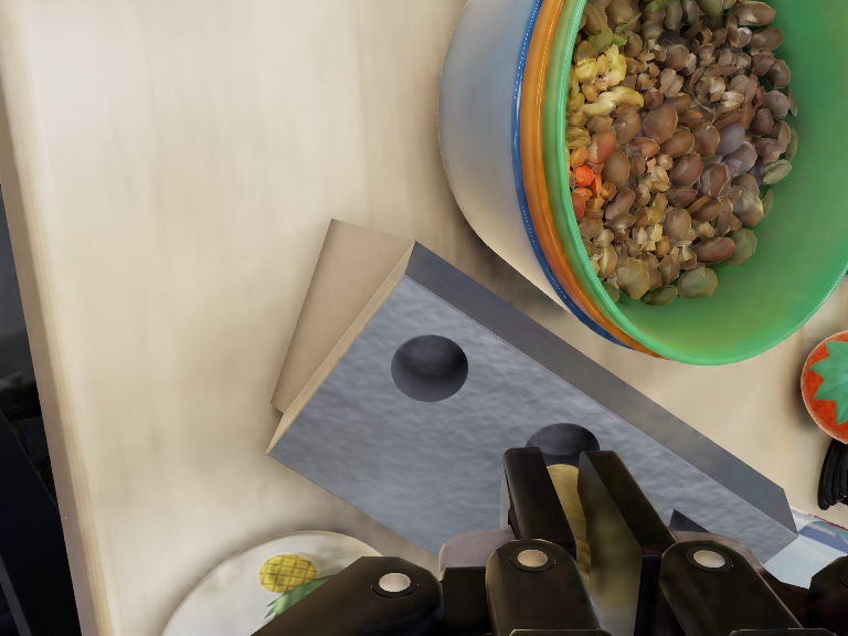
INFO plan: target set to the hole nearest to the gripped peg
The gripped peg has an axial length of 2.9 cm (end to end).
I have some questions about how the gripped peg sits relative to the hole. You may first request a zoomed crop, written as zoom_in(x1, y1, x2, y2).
zoom_in(470, 290, 710, 530)
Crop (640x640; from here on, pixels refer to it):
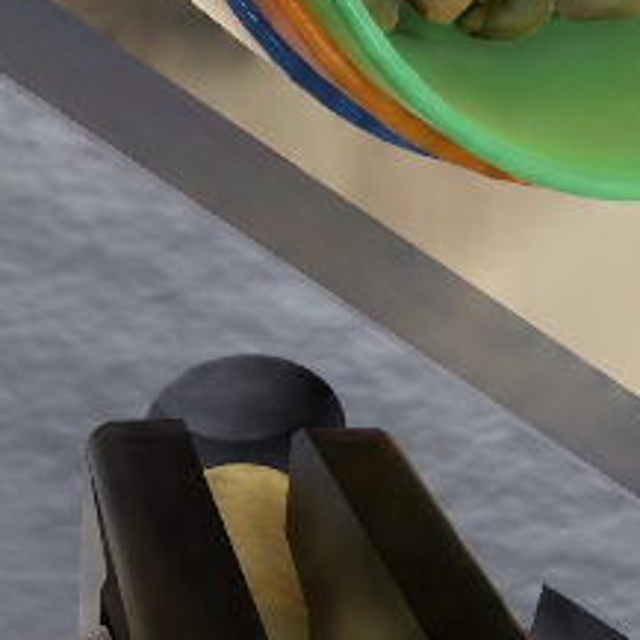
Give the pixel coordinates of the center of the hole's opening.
[243, 438]
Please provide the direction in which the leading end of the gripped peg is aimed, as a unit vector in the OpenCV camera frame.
[0.07, -0.47, 0.88]
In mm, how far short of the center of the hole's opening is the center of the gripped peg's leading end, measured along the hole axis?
22.1 mm
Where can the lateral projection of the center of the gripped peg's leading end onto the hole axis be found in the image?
[244, 621]
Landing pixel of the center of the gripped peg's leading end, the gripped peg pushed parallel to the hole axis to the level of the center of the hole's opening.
[229, 352]
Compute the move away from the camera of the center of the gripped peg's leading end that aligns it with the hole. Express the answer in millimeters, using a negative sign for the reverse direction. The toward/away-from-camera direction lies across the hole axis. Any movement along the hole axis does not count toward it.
8.6
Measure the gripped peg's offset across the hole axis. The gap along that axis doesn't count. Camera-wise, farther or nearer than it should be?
Nearer
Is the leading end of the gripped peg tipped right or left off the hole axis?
Left
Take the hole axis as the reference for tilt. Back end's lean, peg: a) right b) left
a
